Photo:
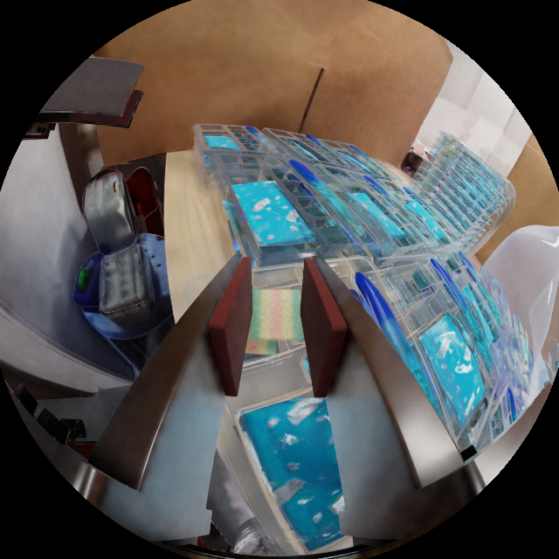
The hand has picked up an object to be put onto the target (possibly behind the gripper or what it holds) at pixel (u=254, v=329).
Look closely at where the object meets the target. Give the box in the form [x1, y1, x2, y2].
[180, 240, 320, 380]
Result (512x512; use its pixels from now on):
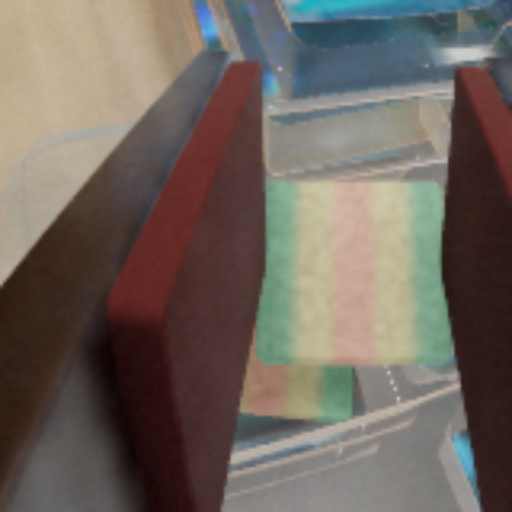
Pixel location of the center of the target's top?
[271, 325]
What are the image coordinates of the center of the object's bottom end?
[353, 274]
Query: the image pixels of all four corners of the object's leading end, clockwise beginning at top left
[265, 190], [438, 191], [450, 365], [257, 366]
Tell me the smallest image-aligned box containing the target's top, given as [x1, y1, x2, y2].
[174, 236, 357, 419]
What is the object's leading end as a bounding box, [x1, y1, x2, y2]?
[257, 190, 450, 366]
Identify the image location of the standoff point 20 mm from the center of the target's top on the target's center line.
[297, 250]
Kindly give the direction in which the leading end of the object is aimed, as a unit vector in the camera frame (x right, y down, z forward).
[-0.04, 0.54, 0.84]
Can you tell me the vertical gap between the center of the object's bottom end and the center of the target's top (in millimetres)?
11
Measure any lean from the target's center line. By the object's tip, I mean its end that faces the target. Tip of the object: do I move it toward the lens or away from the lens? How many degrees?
Toward the lens, 8°
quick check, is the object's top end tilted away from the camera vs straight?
no
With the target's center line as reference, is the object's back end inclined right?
No
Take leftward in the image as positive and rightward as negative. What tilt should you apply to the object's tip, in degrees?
10°
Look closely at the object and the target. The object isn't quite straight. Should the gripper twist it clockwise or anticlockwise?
clockwise
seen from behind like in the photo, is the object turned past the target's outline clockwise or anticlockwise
anticlockwise
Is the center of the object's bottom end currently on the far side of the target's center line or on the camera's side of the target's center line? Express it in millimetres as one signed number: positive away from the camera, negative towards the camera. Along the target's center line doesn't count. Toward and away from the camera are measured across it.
5
